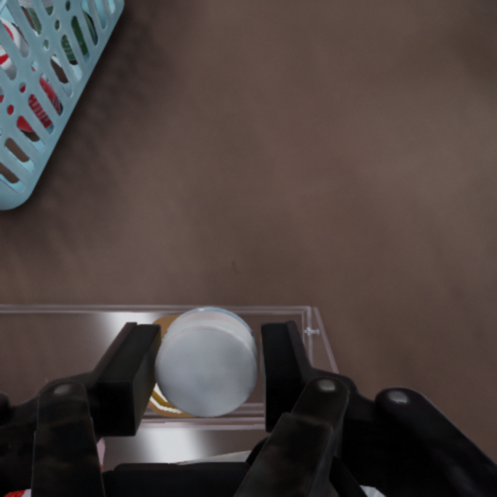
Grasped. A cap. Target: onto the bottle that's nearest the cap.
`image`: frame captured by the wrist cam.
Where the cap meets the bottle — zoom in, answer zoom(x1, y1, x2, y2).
zoom(80, 247, 330, 497)
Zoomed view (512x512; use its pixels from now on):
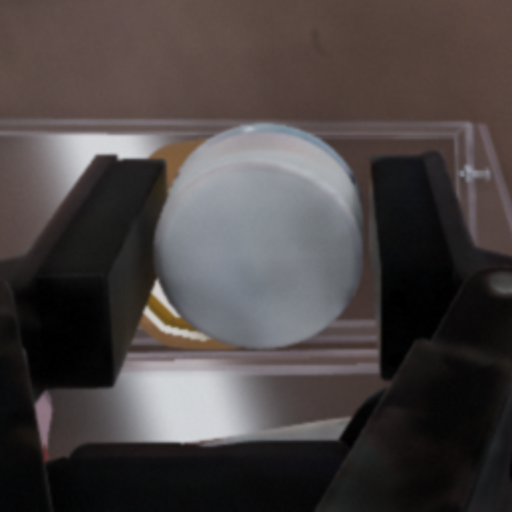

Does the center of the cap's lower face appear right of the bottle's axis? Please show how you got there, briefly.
Leading end at (265, 214), bottle at (203, 257)
Gap along the axis ≈ 13.3 mm
Pushed straight on, it lands at (267, 212)
Its miss has a component of 63.6 px right
Scale that way ≈ 4.69 px/mm
Offset = 63.6 / 4.69 = 13.6 mm
Final answer: yes

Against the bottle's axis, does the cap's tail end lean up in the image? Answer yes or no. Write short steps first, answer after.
Leading end at (265, 214)
10 mm back along its center line: (261, 239)
If it were straight, that would be at (264, 215)
The difference has a component of 24.5 px down in the image
At about 5.51 px/mm, that's 24.5 / 5.51 = 4.4 mm
Its tail end leans asin(4.4 / 10) = 26° that way, so its leading end points up in the image
Final answer: no

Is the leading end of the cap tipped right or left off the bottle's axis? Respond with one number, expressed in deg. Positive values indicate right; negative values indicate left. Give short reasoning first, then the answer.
Leading end at (265, 214)
10 mm back along its center line: (261, 239)
If it were straight, that would be at (264, 215)
The difference has a component of 2.2 px left
At about 5.34 px/mm, that's 2.2 / 5.34 = 0.4 mm
Its tail end leans asin(0.4 / 10) = 2° that way, so its leading end points right
Final answer: 2

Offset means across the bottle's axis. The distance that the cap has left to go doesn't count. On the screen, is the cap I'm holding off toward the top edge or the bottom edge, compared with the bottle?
top

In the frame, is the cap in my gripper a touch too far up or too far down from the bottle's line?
up

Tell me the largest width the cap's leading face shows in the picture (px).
195 px

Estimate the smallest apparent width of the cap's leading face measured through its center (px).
177 px

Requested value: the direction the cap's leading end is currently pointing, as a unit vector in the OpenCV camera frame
[-0.02, -0.23, 0.97]

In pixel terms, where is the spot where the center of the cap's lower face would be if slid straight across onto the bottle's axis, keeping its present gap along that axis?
(195, 262)
